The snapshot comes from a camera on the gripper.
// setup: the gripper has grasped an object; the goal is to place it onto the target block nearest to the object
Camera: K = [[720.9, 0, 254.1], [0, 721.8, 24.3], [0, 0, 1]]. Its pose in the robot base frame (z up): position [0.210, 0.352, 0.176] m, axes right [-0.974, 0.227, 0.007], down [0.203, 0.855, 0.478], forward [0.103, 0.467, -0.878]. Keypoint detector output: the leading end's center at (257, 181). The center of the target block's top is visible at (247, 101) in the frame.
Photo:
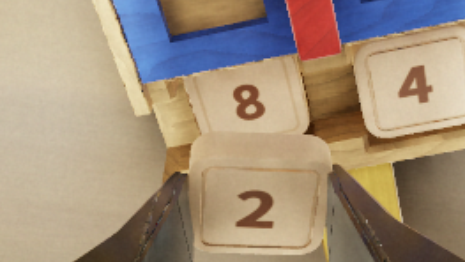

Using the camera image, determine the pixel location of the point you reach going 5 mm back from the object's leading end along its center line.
(258, 199)
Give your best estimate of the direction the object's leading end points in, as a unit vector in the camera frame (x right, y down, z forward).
[-0.02, -0.56, 0.83]
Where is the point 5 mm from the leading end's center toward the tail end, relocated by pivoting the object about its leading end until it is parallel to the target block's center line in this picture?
(258, 198)
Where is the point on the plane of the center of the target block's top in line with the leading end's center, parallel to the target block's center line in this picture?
(256, 95)
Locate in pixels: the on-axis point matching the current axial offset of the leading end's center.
(246, 188)
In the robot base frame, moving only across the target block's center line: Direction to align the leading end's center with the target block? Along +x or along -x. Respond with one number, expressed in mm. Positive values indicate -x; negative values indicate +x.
-2.6
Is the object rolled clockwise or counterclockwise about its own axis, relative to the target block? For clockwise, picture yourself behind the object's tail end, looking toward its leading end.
clockwise
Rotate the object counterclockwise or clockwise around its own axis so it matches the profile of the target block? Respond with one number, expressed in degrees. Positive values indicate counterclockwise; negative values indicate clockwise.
17
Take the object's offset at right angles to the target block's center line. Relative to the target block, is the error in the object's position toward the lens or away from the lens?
Toward the lens
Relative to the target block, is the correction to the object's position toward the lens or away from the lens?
Away from the lens
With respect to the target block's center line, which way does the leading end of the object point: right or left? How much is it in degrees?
0°
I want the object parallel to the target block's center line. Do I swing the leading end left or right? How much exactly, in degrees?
0°
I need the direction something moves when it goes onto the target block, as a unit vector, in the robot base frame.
[0.00, 0.00, -1.00]
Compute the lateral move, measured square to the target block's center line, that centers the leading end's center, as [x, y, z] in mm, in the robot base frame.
[2.6, 1.3, 0.0]
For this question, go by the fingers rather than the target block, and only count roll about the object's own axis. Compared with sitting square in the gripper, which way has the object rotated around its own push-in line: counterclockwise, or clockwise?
It has rotated clockwise, by 6 degrees.
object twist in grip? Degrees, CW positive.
+6°
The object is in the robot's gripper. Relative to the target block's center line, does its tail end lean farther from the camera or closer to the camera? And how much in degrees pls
5° farther
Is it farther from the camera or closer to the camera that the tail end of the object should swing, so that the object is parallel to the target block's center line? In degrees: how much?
5° closer
